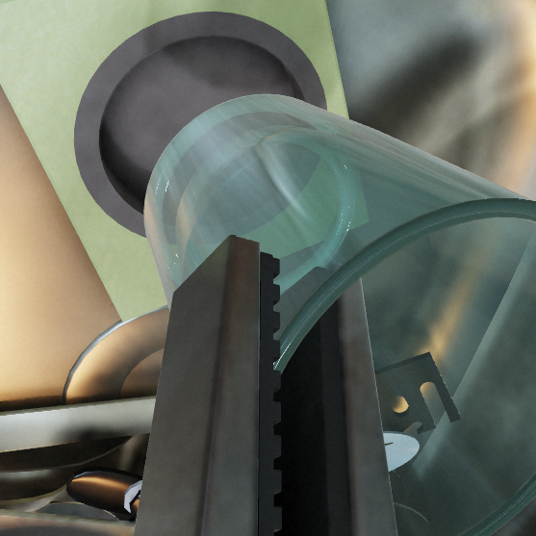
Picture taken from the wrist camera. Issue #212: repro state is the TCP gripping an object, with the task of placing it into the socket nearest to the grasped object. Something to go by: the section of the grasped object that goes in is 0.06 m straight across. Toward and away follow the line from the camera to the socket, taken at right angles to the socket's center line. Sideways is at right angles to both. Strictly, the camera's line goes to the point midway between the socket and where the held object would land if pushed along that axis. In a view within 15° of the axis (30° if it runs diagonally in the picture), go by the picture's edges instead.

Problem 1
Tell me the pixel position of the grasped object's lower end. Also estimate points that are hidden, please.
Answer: [254, 200]
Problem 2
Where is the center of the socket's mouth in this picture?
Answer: [209, 138]
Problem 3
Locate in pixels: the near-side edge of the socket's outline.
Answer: [157, 48]
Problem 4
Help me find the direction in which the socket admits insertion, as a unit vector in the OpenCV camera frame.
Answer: [-0.39, -0.50, 0.77]
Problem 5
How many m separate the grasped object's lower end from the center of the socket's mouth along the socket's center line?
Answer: 0.0344 m
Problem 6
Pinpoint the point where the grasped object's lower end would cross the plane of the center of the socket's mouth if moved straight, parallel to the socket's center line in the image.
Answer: [221, 144]
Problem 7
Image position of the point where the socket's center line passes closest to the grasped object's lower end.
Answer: [241, 194]
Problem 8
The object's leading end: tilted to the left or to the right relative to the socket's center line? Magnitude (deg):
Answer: 7° left
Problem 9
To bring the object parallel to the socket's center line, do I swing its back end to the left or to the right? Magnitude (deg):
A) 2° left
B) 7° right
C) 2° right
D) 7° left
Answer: D
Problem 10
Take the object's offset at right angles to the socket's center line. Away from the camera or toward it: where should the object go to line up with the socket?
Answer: Toward it
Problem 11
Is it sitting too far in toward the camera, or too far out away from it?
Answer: Too far out away from it
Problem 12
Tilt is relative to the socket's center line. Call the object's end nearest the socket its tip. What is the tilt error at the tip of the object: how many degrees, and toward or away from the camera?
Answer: 5° away from the camera
